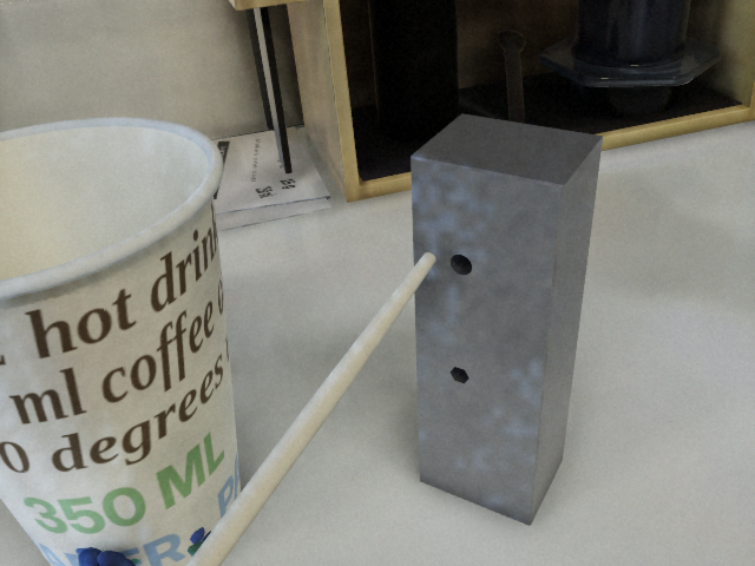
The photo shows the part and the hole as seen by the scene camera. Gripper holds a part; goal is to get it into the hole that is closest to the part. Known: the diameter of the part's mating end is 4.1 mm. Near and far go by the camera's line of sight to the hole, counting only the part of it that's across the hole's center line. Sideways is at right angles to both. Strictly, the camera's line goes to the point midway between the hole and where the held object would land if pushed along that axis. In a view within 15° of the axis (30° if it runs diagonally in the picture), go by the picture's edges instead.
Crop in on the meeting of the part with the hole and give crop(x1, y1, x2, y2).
crop(380, 210, 500, 330)
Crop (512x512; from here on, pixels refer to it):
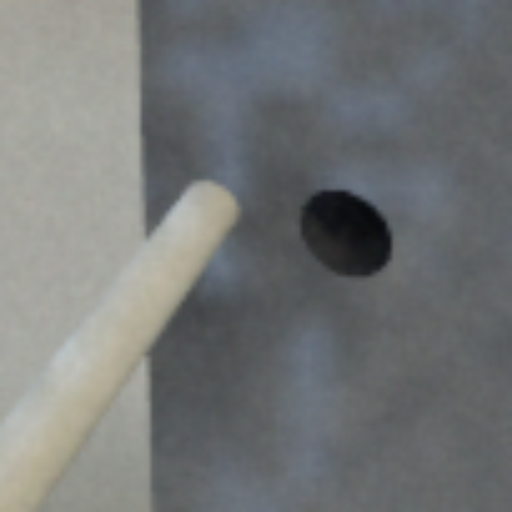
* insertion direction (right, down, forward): [0.50, -0.51, 0.70]
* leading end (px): (217, 198)
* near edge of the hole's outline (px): (372, 205)
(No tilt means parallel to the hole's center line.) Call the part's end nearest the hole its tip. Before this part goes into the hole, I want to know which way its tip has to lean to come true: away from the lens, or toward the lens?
Away from the lens
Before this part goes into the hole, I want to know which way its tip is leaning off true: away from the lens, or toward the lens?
Toward the lens
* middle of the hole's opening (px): (345, 234)
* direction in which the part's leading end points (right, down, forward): [0.52, -0.68, 0.51]
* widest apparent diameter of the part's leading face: 59 px
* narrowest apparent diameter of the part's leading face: 34 px
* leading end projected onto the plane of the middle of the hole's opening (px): (239, 174)
